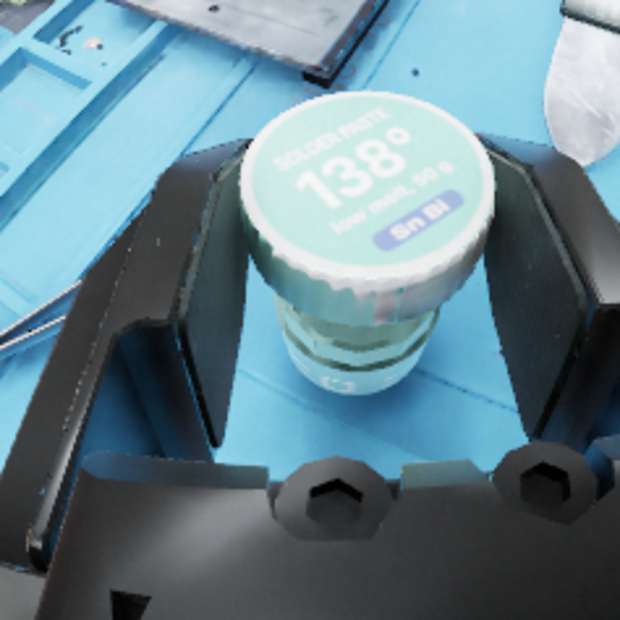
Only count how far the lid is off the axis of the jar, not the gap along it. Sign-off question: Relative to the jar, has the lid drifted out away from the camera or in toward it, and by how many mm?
In toward the camera, 2.5 mm
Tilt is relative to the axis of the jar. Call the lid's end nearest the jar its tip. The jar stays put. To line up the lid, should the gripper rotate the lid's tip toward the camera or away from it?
Rotate the tip 8° away from the camera.
